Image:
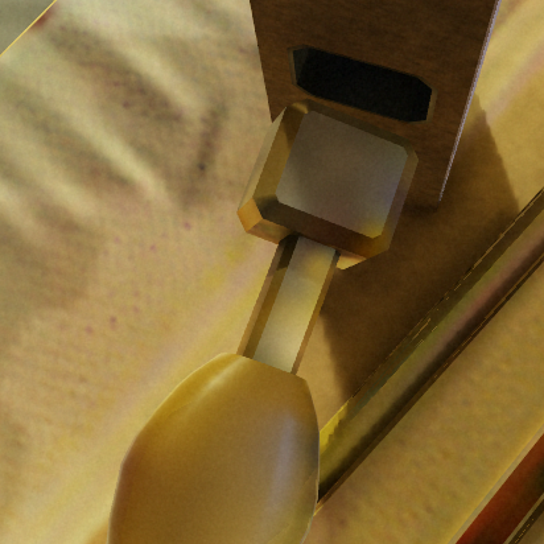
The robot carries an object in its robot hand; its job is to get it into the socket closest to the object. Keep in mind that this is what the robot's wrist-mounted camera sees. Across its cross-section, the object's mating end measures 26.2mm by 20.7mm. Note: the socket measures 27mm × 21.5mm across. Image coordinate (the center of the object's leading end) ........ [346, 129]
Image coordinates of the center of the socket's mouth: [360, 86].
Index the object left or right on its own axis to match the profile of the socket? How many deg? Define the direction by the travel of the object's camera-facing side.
Left, 18.4°

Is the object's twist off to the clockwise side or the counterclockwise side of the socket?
clockwise

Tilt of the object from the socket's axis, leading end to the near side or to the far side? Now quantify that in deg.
Near side, 0.5°

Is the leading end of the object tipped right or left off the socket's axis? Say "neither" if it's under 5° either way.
neither

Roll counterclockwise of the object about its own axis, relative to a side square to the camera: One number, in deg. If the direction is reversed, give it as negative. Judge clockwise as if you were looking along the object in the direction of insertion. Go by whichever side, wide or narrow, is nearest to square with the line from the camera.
-11.7

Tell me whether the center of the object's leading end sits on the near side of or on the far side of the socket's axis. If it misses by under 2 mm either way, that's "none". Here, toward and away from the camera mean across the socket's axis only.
Near side

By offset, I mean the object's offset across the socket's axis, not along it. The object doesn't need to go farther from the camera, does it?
Yes, it does.

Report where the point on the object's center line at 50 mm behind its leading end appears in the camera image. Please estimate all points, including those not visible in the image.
[260, 387]

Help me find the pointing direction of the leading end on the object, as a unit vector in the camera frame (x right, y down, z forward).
[0.32, -0.92, 0.23]

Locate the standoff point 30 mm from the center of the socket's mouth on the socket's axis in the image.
[311, 229]

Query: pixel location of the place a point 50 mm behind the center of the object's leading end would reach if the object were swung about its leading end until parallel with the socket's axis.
[257, 386]

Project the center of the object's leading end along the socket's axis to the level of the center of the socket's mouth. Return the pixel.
[364, 76]
